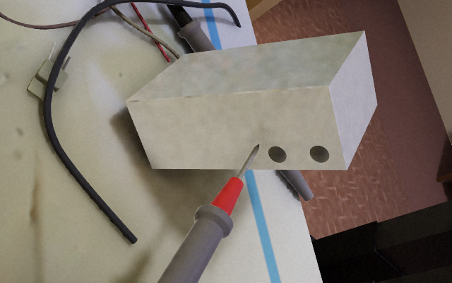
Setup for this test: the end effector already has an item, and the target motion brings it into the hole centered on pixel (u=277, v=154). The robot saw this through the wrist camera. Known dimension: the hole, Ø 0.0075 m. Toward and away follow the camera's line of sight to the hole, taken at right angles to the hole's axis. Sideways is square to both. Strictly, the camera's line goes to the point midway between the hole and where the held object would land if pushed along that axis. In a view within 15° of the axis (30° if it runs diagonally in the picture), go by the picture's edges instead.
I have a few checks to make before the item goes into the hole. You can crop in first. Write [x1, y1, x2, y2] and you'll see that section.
[240, 100, 340, 200]
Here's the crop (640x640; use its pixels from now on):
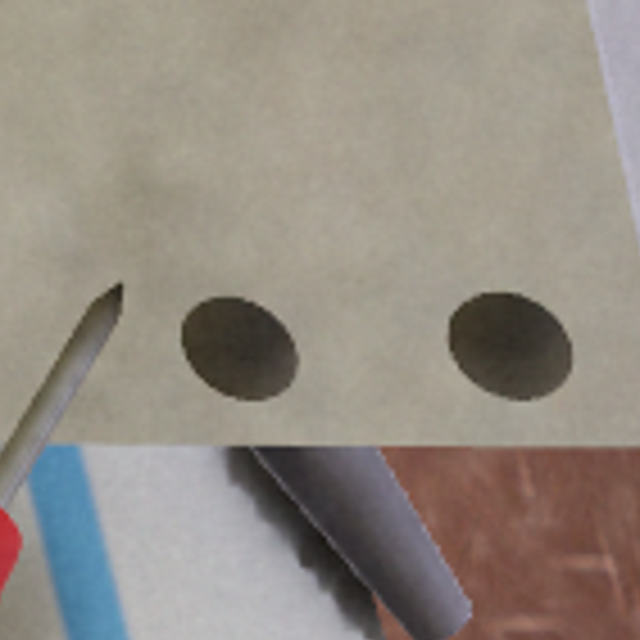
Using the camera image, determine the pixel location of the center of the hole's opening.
(239, 349)
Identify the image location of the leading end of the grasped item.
(123, 279)
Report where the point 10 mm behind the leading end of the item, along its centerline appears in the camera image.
(59, 386)
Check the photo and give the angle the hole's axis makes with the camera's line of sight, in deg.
40
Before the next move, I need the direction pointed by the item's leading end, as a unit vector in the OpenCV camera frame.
[0.42, -0.63, 0.66]
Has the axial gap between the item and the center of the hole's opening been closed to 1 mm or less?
Yes
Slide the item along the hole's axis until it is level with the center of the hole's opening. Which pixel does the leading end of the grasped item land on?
(124, 278)
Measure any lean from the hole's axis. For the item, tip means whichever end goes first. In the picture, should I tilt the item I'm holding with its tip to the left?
No
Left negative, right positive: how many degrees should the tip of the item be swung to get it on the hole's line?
4°
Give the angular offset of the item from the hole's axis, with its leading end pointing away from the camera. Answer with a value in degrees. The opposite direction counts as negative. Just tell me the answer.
-7
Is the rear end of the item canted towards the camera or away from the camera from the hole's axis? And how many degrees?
7 degrees away
